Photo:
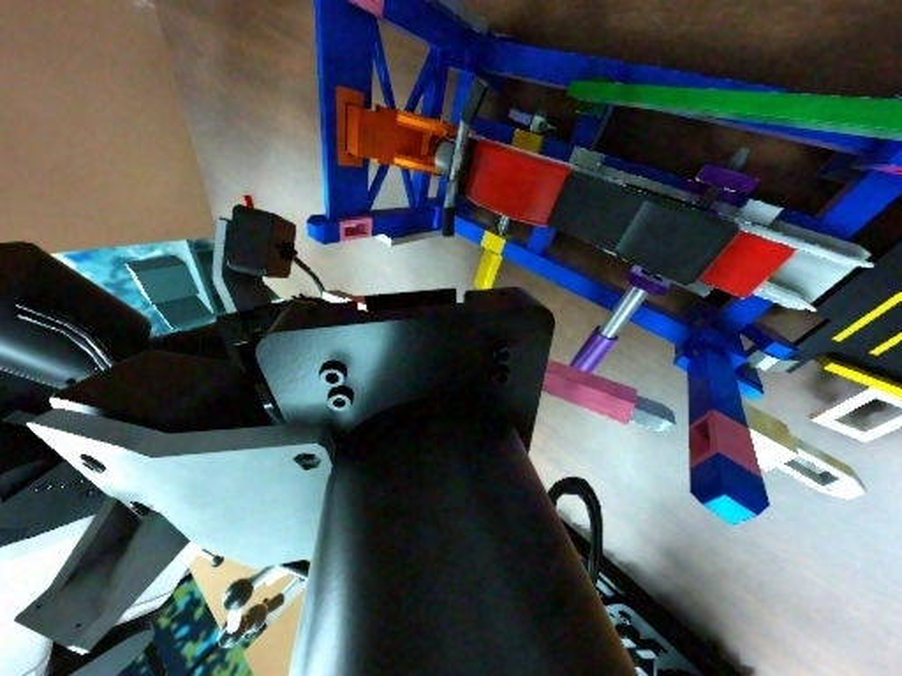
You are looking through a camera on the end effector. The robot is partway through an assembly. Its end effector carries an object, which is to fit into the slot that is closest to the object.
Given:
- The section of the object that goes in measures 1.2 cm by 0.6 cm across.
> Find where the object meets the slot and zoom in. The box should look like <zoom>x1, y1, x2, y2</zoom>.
<zoom>520, 280, 760, 520</zoom>
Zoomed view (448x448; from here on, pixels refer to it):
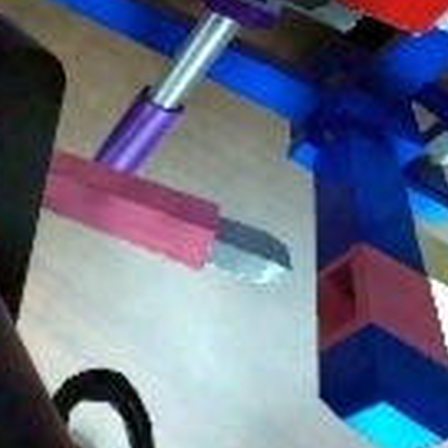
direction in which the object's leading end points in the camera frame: [0.82, 0.30, -0.49]
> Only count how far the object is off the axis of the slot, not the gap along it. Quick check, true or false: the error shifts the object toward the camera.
False
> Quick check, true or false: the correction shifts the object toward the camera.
True
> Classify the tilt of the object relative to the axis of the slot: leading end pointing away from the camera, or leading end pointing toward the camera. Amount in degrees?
toward, 6 degrees
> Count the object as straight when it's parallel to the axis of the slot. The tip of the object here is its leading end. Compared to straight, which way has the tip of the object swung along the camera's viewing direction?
Toward the camera
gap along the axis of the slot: 8 mm
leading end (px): [287, 266]
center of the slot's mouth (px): [340, 296]
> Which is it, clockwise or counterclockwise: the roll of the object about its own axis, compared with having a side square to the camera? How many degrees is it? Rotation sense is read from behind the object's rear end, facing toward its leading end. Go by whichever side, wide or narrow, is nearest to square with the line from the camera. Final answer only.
clockwise, 26 degrees
